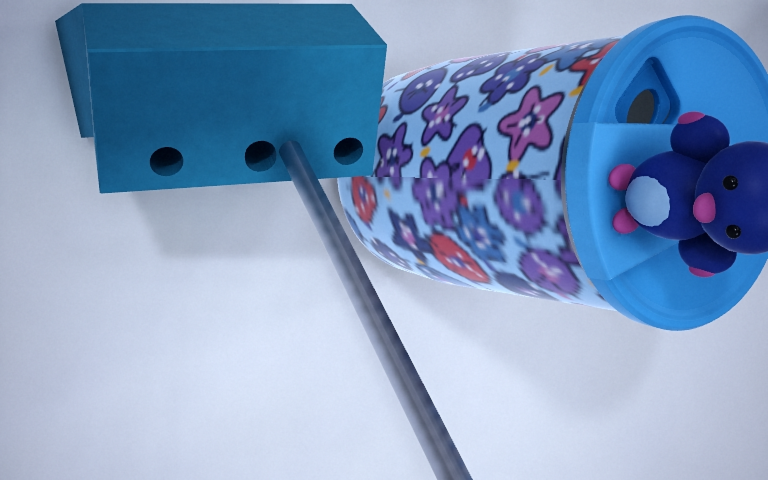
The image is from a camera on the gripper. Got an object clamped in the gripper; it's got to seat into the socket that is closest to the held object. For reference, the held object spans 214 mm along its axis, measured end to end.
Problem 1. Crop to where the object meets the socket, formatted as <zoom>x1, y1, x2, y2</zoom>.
<zoom>210, 100, 340, 230</zoom>
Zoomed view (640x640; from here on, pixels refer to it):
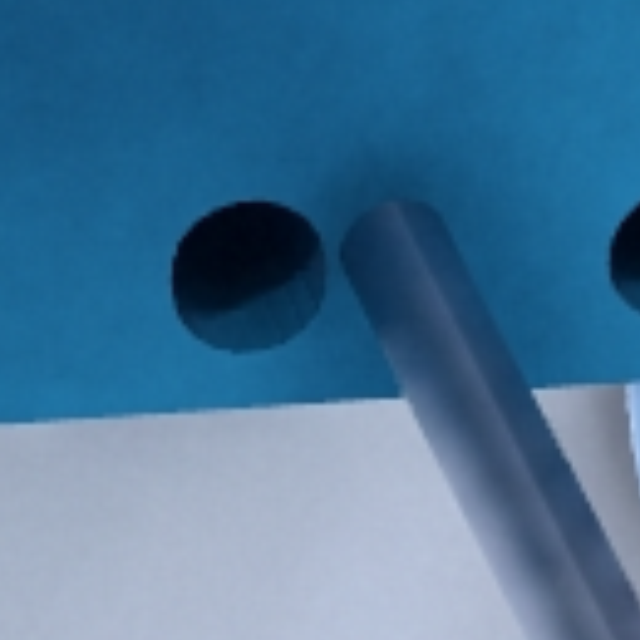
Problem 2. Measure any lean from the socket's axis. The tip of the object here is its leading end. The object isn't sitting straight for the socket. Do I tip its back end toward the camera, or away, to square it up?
Toward
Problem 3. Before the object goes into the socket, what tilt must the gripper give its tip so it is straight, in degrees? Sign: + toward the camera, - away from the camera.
-9°
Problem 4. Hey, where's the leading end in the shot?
[392, 242]
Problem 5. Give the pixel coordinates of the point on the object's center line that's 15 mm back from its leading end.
[480, 409]
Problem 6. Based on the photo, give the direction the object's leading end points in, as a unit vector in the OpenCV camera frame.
[-0.38, -0.64, 0.67]
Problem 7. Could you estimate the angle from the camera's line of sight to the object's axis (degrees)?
40°
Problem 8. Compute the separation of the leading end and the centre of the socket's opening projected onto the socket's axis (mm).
3.1 mm
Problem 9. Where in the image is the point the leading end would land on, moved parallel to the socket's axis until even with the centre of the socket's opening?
[379, 216]
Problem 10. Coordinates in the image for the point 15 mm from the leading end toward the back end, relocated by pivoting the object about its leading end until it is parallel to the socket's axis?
[459, 379]
